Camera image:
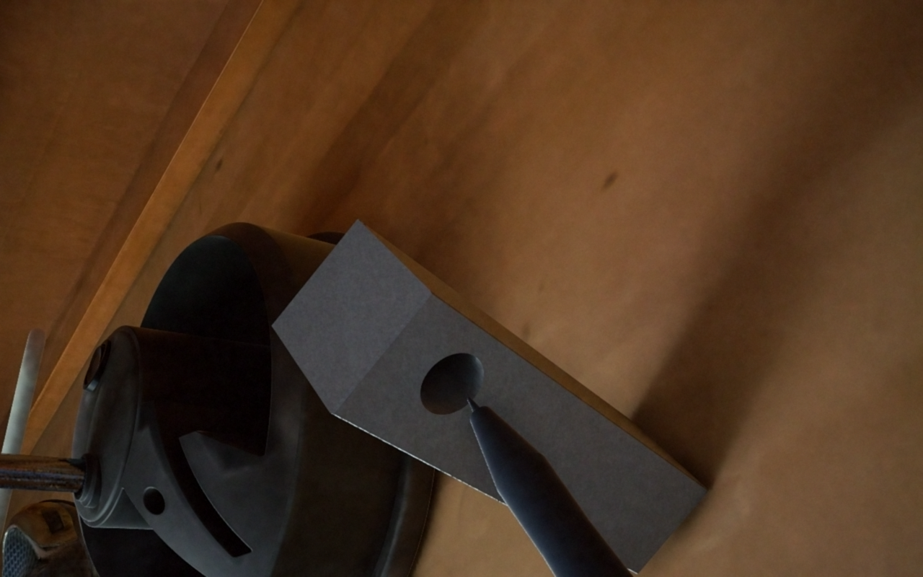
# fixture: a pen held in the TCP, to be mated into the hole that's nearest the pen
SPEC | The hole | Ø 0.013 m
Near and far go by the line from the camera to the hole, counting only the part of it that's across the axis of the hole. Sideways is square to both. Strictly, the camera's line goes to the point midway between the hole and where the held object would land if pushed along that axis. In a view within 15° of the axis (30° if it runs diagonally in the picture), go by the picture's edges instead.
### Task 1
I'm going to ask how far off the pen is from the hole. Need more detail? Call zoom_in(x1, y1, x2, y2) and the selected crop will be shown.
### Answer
zoom_in(360, 280, 610, 530)
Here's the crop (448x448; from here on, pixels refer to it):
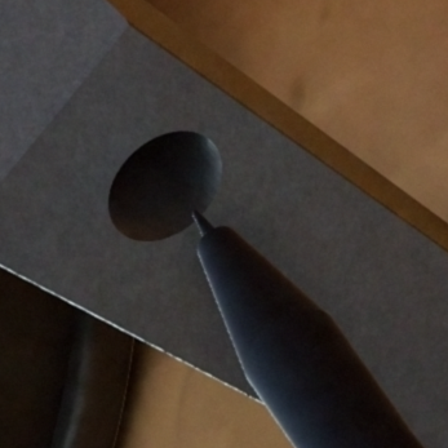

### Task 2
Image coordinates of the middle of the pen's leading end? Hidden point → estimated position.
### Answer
(194, 210)

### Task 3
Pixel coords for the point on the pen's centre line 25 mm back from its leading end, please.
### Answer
(319, 390)

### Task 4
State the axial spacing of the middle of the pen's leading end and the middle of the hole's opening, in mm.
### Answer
10 mm

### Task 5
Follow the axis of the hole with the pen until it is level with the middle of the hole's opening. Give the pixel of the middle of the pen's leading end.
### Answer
(143, 154)

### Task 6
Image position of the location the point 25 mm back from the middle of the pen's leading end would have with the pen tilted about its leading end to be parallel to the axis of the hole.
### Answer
(339, 371)

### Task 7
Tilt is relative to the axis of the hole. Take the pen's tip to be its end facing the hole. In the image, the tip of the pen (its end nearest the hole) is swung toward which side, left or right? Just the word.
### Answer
right

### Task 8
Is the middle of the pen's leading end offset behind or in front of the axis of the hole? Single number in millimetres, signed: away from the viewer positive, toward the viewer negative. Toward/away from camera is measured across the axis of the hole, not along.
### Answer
-5

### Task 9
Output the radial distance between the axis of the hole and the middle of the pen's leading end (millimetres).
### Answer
5 mm
